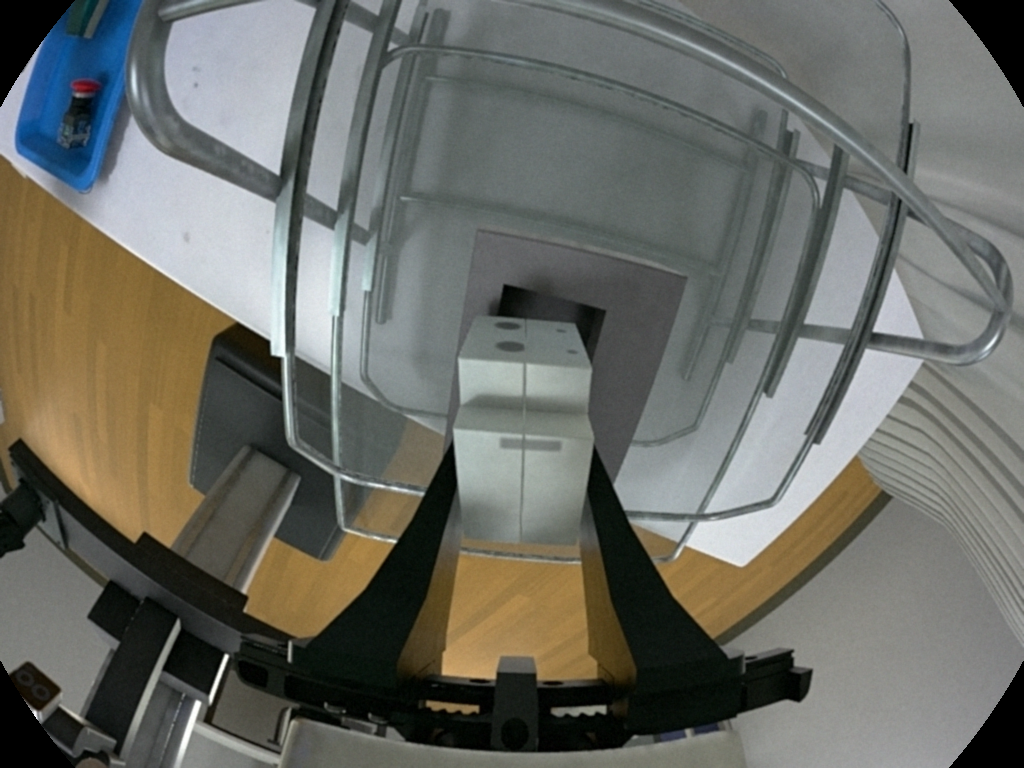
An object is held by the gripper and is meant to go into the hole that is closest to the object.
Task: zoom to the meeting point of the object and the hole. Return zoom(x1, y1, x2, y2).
zoom(310, 160, 720, 570)
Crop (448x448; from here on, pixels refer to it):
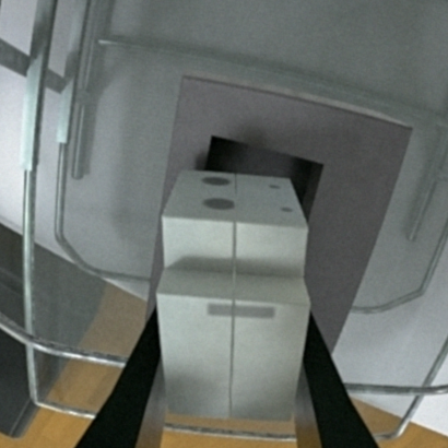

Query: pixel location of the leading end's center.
[233, 268]

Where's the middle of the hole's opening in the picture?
[245, 251]

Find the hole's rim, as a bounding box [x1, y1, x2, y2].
[175, 134, 326, 342]

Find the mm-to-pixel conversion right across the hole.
2.9

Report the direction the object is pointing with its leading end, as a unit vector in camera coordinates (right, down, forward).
[0.03, -0.50, 0.87]

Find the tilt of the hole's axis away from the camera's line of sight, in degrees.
28°

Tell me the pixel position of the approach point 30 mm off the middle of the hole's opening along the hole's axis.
[255, 299]

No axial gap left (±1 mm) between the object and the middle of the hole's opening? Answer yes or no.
no

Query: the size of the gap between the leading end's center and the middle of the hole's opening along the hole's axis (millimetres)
6.7 mm

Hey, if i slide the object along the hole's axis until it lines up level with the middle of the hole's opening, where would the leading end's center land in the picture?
[231, 258]

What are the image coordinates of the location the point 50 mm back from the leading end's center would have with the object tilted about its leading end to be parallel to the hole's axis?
[247, 370]

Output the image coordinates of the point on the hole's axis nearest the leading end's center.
[247, 260]

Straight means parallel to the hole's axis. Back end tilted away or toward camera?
away

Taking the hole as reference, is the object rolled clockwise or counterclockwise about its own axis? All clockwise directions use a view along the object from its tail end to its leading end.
counterclockwise

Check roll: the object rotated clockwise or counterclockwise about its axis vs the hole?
counterclockwise

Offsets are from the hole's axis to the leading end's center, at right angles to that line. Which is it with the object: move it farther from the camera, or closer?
Move it closer to the camera, 1.9 mm.

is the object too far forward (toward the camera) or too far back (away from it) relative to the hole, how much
too far back, 1.9 mm

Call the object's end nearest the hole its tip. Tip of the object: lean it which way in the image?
Left

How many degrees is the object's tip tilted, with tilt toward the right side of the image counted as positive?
5°
